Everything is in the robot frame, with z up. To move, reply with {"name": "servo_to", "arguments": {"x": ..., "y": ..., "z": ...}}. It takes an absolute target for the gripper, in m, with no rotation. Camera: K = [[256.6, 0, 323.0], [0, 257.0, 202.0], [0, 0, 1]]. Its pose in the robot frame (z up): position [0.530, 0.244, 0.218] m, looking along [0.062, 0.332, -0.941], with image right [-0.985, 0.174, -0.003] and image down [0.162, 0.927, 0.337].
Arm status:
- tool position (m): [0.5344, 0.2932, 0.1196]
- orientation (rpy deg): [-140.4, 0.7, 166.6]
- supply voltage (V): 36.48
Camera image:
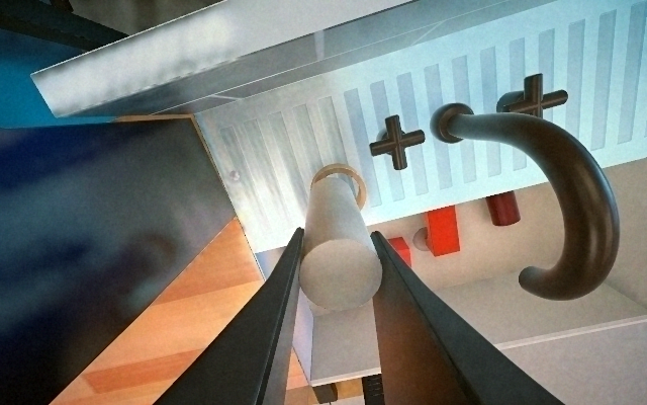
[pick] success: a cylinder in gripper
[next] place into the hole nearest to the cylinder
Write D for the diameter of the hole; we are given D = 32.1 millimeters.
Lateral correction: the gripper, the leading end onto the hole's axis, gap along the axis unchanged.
{"name": "servo_to", "arguments": {"x": 0.5292, "y": 0.2957, "z": 0.1196}}
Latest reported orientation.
[-140.4, 0.7, 166.6]
